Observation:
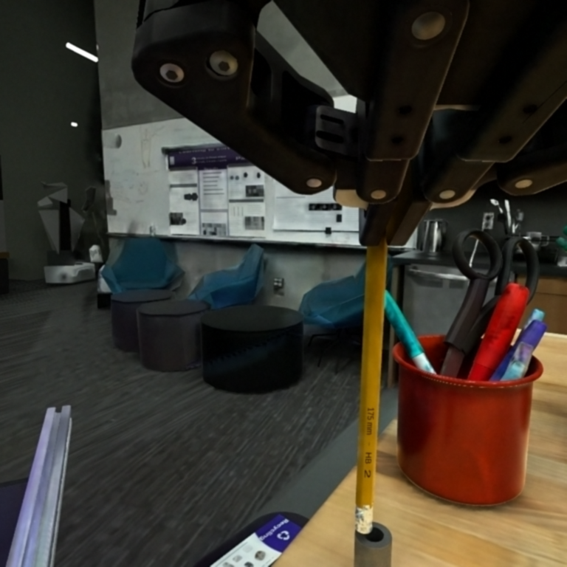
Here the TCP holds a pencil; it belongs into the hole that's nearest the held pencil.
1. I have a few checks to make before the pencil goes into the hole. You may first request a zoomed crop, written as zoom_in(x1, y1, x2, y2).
zoom_in(320, 467, 420, 567)
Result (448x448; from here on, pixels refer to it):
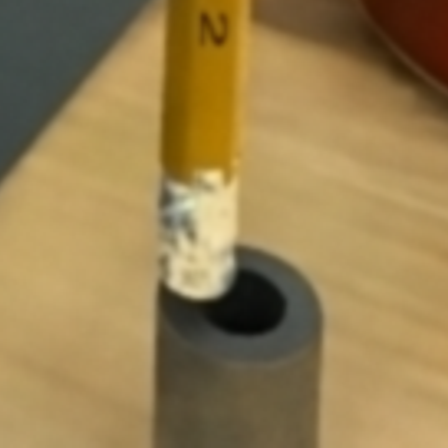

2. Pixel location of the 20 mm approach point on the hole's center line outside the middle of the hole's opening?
(245, 120)

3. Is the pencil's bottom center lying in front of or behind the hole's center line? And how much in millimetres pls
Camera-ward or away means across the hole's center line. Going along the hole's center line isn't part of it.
In front, 1.6 mm

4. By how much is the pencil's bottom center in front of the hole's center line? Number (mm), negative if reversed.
1.6

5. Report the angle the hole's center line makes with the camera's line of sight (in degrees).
51 degrees

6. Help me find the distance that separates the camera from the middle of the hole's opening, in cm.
23.1 cm

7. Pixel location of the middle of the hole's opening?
(239, 301)

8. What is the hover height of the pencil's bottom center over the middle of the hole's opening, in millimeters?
4.0 mm

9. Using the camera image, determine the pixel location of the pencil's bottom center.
(196, 270)

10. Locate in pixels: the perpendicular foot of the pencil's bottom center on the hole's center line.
(240, 265)

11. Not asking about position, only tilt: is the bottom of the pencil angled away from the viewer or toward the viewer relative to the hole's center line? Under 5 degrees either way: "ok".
ok

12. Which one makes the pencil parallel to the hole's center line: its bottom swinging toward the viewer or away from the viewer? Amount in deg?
Toward, 1 degree

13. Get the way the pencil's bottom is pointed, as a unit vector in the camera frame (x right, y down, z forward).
[0.00, 0.98, 0.20]
